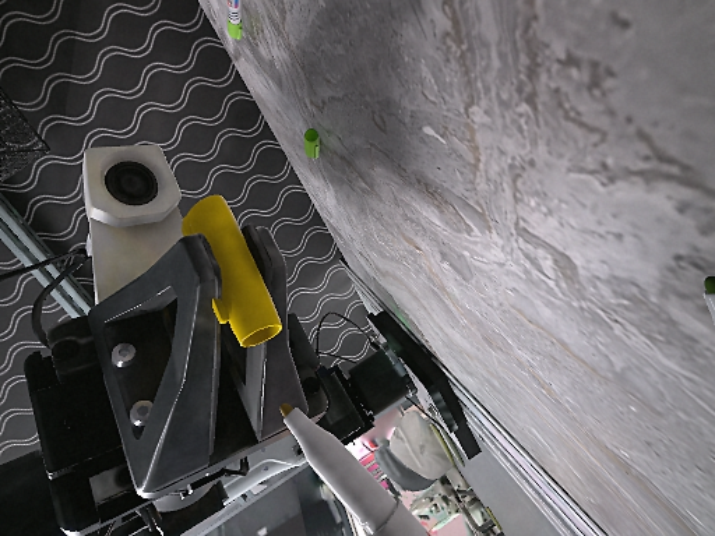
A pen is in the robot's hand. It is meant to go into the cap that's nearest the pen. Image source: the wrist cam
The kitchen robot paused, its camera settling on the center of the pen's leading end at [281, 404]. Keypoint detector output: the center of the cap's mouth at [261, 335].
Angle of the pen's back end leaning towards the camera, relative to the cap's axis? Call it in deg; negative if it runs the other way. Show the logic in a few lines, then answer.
If it were straight, the pen would be seen about 81° from end-on
It's seen about 88° from end-on
Its back end leans 88 - 81 = 7° away from the camera, so its leading end points towards the camera
Answer: -7

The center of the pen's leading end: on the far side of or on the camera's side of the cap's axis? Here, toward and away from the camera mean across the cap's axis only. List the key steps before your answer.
Leading end at [281, 404], cap at [261, 335]
Gap along the axis ≈ 17.6 mm
Pushed straight in, it lands at [251, 336]
Its miss has a component of 3.6 px towards the camera
Scale that way ≈ 1.27 px/mm
Offset = 3.6 / 1.27 = 2.8 mm
Answer: Camera's side

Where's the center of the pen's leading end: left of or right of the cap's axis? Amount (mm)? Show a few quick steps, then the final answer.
Leading end at [281, 404], cap at [261, 335]
Gap along the axis ≈ 17.6 mm
Pushed straight in, it lands at [251, 336]
Its miss has a component of 9.5 px left
Scale that way ≈ 4.27 px/mm
Offset = 9.5 / 4.27 = 2.2 mm
Answer: 2.2 mm left

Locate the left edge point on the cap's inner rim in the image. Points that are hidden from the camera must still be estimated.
[243, 344]

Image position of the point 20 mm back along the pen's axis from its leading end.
[342, 472]

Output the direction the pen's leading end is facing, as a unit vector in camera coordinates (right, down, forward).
[-0.69, -0.71, 0.14]

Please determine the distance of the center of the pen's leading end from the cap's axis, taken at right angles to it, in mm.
3.6
